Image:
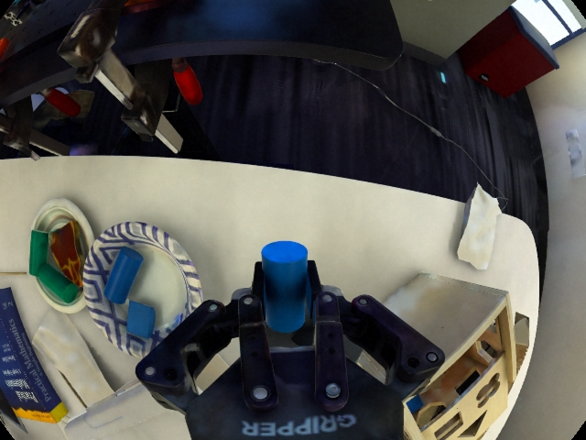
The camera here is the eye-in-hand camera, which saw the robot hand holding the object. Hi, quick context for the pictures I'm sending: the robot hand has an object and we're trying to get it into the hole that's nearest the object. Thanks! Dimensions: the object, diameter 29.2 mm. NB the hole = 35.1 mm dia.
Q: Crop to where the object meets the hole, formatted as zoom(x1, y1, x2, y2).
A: zoom(210, 230, 380, 400)
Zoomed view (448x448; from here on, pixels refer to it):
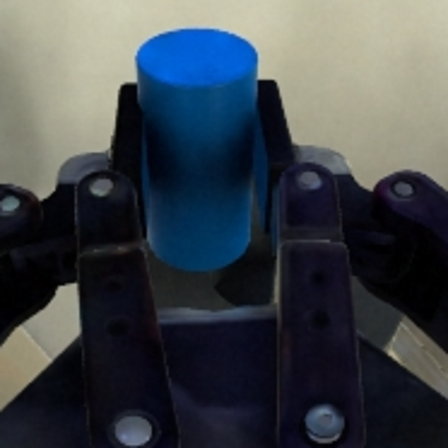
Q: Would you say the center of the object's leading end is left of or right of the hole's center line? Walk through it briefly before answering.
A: Leading end at [198, 235], hole at [265, 266]
Gap along the axis ≈ 16.5 mm
Pushed straight in, it lands at [199, 269]
Its miss has a component of 65.5 px left
Scale that way ≈ 3.28 px/mm
Offset = 65.5 / 3.28 = 20.0 mm
Final answer: left
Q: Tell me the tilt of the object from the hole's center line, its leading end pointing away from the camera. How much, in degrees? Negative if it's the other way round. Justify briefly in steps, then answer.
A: If it were straight, the object would be seen about 40° from end-on
It's seen about 45° from end-on
Its back end leans 45 - 40 = 5° away from the camera, so its leading end points towards the camera
Final answer: -5
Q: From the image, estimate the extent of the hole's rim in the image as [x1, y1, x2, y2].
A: [208, 224, 322, 313]
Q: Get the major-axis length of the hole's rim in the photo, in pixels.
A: 114
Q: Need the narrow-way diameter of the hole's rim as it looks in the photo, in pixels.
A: 89
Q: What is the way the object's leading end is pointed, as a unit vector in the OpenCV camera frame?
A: [-0.01, 0.93, 0.36]
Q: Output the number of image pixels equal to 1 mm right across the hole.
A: 3.3
